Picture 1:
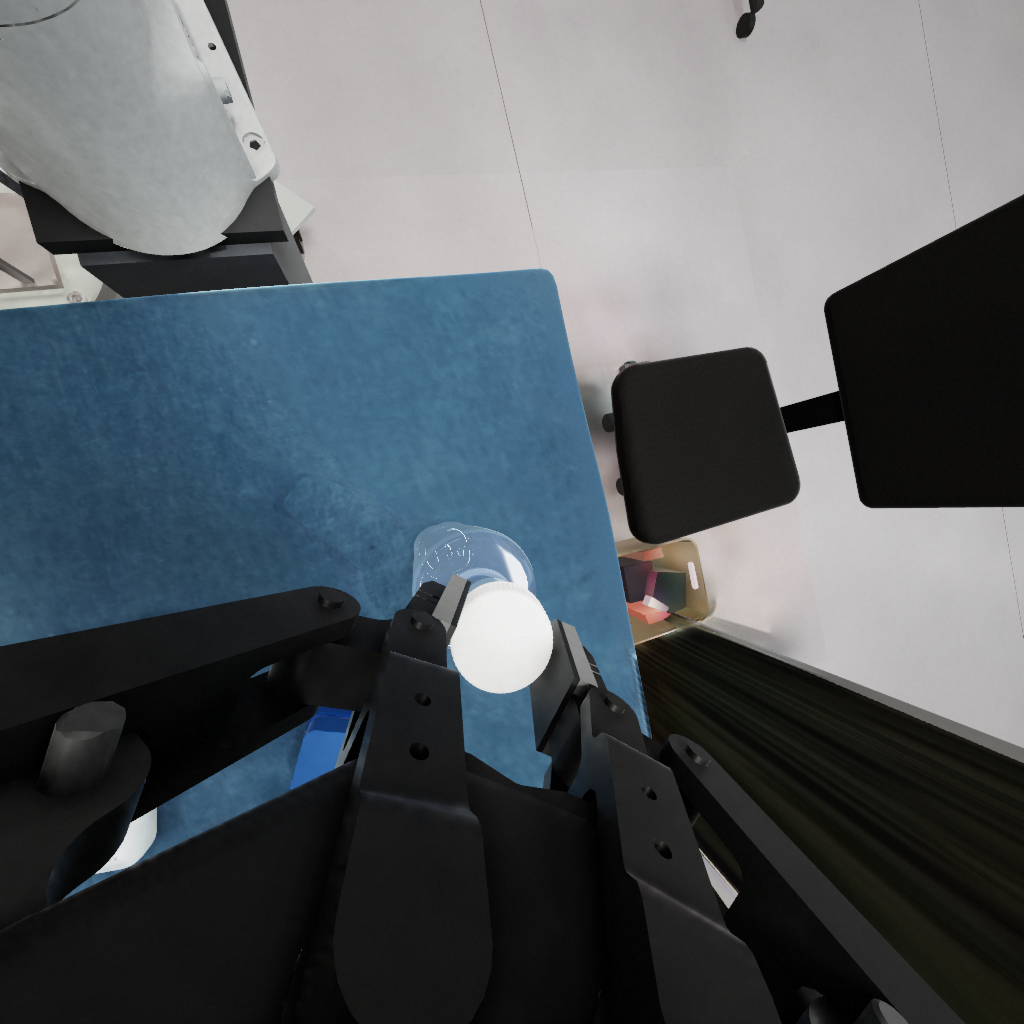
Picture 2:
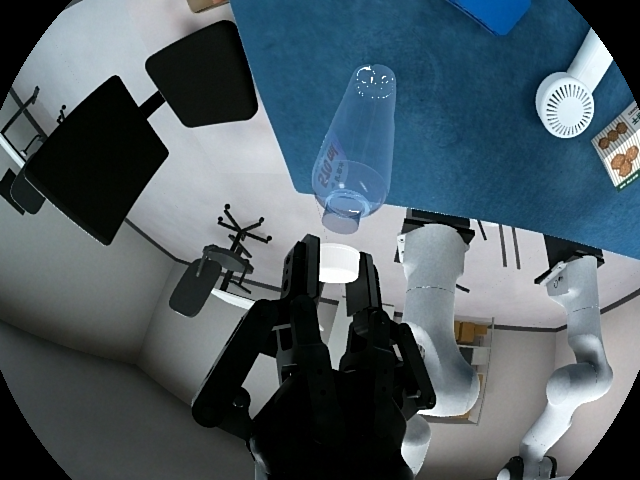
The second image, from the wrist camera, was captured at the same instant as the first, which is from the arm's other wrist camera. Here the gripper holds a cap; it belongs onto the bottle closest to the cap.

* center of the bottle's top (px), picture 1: (480, 605)
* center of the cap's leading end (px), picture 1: (500, 629)
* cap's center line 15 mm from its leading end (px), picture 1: (502, 641)
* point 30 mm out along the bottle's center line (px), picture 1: (495, 625)
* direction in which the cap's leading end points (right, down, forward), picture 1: [-0.08, 0.05, 1.00]
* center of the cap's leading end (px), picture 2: (334, 253)
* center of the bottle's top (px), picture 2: (346, 208)
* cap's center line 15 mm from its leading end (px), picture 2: (332, 277)
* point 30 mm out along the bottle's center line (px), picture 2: (336, 246)
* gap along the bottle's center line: 35.4 mm
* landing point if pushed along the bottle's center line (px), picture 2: (346, 208)
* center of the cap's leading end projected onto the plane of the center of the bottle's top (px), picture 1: (481, 604)
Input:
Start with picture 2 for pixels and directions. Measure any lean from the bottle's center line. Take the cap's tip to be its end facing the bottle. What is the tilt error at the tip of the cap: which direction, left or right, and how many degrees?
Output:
Left, 10°
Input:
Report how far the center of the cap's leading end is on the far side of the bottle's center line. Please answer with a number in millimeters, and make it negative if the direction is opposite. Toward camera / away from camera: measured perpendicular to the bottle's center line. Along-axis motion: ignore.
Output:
0.3
